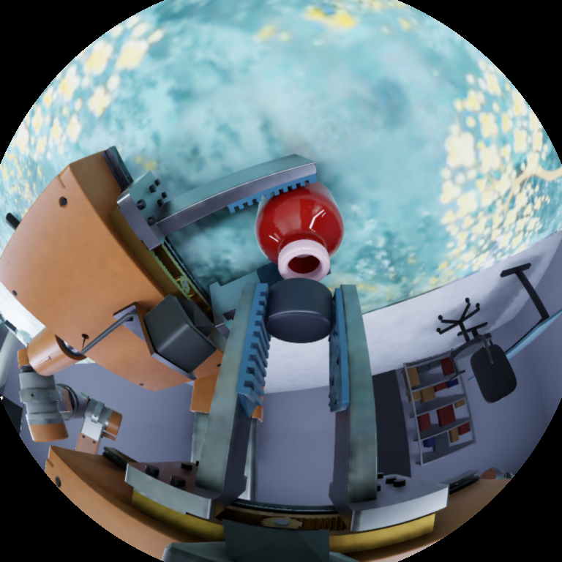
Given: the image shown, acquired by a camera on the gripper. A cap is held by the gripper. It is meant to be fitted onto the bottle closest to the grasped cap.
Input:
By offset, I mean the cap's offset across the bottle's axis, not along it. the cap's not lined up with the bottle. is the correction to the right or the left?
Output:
to the right
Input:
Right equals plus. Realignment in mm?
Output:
2.9 mm
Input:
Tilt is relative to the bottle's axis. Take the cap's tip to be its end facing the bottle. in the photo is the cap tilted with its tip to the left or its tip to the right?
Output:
right
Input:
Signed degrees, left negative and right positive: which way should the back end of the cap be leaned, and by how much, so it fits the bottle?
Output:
+6°
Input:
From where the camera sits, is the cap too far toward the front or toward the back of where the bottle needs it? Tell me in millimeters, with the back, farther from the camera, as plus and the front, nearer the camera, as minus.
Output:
+5.3 mm
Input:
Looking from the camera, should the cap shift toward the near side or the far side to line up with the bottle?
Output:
Near side
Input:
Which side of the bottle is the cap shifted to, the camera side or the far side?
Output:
The far side, 5.3 mm.
